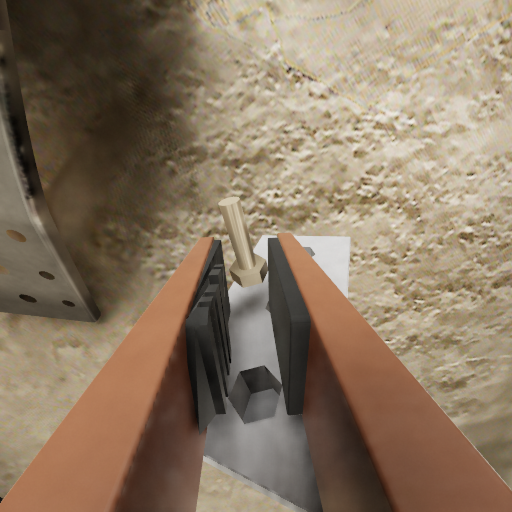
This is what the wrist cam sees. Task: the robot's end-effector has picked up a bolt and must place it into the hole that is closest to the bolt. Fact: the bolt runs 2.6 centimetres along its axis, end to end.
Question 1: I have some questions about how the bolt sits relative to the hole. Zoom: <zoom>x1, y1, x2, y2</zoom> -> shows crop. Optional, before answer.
<zoom>140, 140, 370, 370</zoom>
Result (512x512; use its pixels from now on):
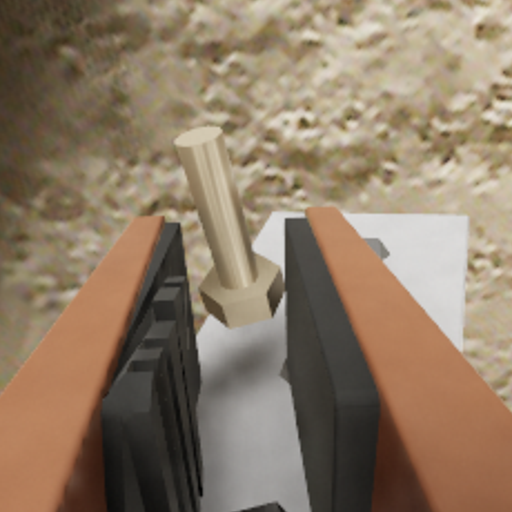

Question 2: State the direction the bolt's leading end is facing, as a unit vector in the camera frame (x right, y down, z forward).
[0.21, 0.80, 0.56]

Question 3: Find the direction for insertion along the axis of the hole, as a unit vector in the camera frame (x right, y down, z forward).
[0.21, 0.79, 0.57]

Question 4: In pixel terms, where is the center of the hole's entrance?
(322,364)

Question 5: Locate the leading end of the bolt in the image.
(246,300)

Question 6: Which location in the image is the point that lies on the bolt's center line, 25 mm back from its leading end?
(200,143)

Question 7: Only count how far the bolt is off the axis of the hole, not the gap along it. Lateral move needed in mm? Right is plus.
9.2 mm

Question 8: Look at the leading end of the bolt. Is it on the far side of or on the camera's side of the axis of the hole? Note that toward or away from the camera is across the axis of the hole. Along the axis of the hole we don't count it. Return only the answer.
Far side

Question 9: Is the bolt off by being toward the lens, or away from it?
Away from the lens, 1.7 mm.

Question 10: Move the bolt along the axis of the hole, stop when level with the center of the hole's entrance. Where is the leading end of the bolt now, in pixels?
(267,369)

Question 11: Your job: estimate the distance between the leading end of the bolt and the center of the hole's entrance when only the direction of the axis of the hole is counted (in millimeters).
15.9 mm

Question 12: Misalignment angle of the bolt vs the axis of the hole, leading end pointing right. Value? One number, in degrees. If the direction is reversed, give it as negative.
0

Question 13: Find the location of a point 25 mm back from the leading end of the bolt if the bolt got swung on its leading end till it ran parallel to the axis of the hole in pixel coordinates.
(199,145)

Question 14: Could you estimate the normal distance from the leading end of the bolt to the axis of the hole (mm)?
9.3 mm
